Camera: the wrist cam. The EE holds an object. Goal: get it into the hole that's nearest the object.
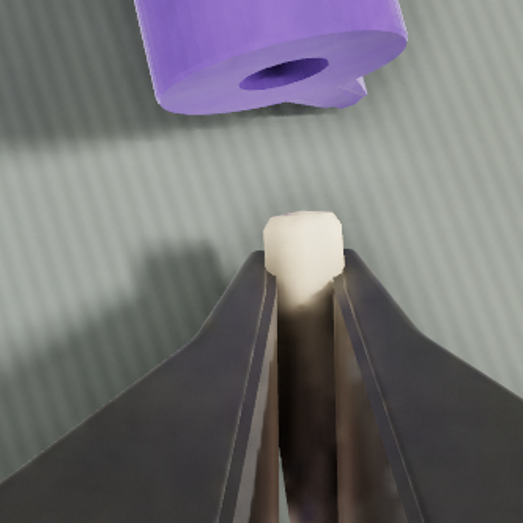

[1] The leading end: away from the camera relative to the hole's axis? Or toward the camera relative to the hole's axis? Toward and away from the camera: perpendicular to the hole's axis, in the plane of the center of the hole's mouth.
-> Away
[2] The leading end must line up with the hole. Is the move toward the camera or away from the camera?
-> Toward
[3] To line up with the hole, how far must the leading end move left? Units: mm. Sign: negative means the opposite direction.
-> -1.7
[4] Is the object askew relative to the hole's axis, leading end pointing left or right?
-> Right
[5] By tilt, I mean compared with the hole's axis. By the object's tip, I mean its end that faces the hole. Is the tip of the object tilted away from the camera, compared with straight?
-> No
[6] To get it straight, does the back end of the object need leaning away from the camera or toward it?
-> Toward the camera
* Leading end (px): [301, 210]
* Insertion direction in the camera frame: [-0.24, -0.92, 0.31]
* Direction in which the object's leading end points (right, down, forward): [-0.07, -0.97, 0.22]
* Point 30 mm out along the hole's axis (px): [356, 363]
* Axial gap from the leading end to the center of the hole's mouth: 13.2 mm
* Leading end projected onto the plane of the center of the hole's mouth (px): [271, 90]
